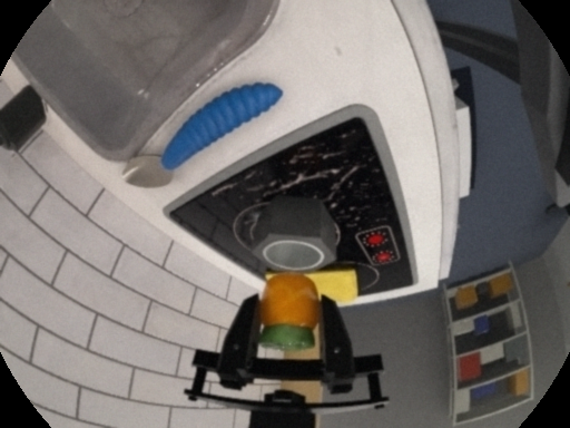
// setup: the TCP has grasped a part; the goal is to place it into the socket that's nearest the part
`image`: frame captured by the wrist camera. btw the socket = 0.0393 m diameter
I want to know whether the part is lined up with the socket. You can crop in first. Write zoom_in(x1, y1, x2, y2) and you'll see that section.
zoom_in(220, 220, 380, 380)
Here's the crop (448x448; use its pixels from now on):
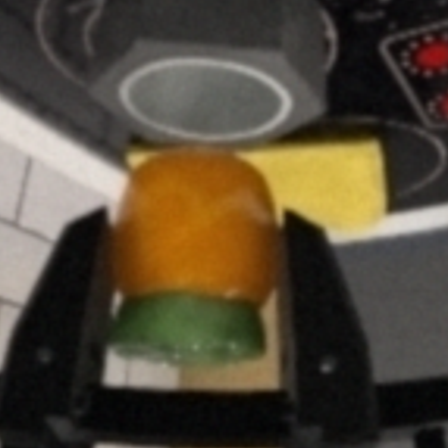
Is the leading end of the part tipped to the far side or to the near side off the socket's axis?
Far side
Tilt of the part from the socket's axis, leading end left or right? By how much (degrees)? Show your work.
Leading end at x=200, y=172
30 mm back along its center line: x=192, y=288
If it were straight, that would be at x=189, y=291
The difference has a component of 3.6 px right
At about 4.48 px/mm, that's 3.6 / 4.48 = 0.8 mm
Its tail end leans asin(0.8 / 30) = 2° that way, so its leading end points left
Answer: 2° left
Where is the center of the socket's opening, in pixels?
x=205, y=103
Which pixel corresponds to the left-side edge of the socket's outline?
x=127, y=96
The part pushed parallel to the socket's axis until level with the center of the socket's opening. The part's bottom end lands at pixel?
x=205, y=108
